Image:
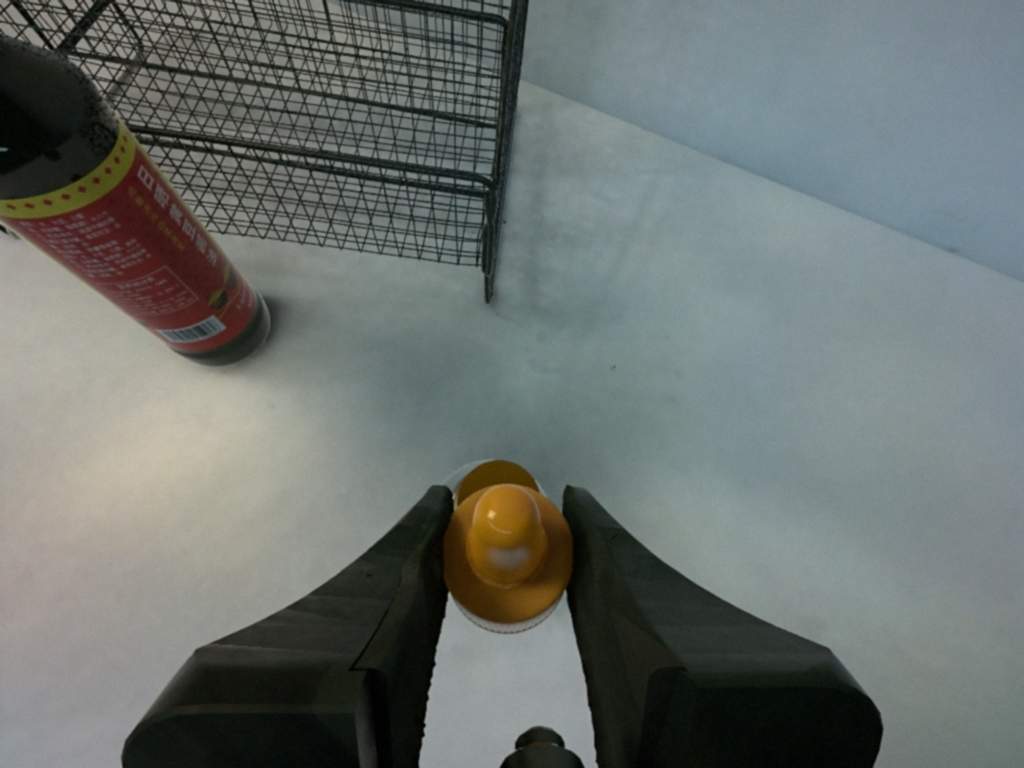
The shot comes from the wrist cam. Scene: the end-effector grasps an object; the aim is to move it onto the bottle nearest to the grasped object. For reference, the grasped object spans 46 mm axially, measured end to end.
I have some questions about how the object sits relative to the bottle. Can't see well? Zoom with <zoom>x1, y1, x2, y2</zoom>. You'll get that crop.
<zoom>320, 340, 700, 720</zoom>
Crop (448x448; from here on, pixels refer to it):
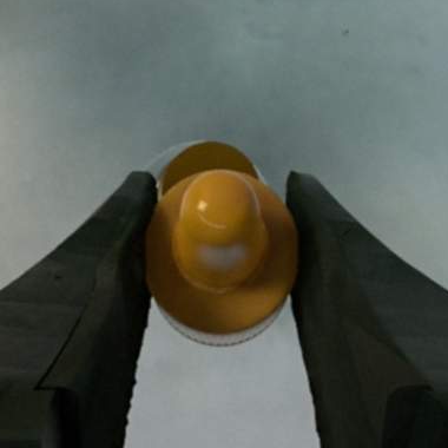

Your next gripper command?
Swing the object's rear end 4° to the right and 11° toward the bottom of the picture, pivoting on its leading end. Move the object 1.4 mm to the left and 17.8 mm toward the top of the picture. Then slide it straight on.

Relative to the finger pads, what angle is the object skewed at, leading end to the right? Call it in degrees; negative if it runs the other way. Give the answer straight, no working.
1
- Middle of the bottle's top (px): [211, 190]
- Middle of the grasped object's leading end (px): [220, 265]
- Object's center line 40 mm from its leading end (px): [220, 211]
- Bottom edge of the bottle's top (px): [211, 243]
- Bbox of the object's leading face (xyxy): [149, 195, 291, 347]
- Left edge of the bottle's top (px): [161, 189]
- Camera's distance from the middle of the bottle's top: 13.7 cm
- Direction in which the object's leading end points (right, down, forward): [-0.01, 0.55, 0.83]

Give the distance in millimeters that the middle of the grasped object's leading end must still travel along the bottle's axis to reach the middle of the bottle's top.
Can't tell exactly when looking along the axis: roughly 1 to 16 mm. A look from the side would settle it.
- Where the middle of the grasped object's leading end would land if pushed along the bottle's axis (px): [216, 266]
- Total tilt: 12°
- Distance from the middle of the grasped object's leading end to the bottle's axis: 17.8 mm
